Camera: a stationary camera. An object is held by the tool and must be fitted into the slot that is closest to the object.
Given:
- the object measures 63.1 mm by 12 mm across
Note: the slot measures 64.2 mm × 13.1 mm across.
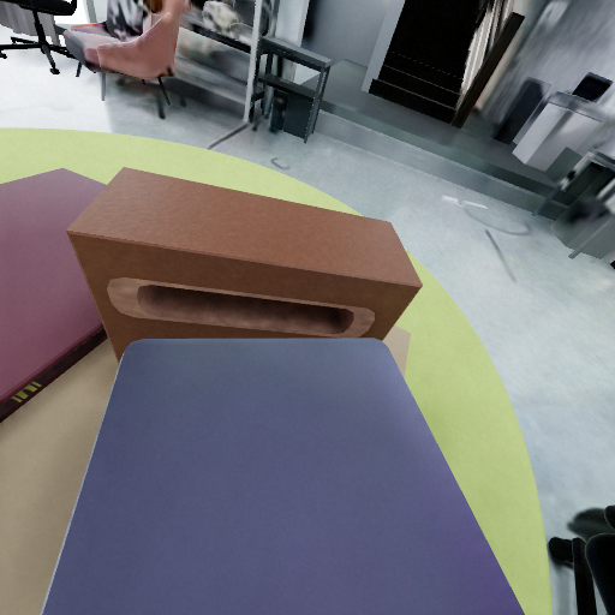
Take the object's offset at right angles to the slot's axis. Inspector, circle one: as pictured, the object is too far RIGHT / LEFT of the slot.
Right
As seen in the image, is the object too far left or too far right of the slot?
Too far right
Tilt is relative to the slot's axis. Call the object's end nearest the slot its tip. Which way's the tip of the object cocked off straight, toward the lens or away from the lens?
Away
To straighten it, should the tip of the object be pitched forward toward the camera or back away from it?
The tip should be pitched forward toward the camera.
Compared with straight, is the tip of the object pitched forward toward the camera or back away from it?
The tip is pitched back away from the camera.
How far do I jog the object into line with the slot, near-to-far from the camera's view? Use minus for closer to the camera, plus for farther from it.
+6 mm
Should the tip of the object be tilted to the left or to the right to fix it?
The tip should be tilted to the right.
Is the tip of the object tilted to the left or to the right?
The tip is tilted to the left.
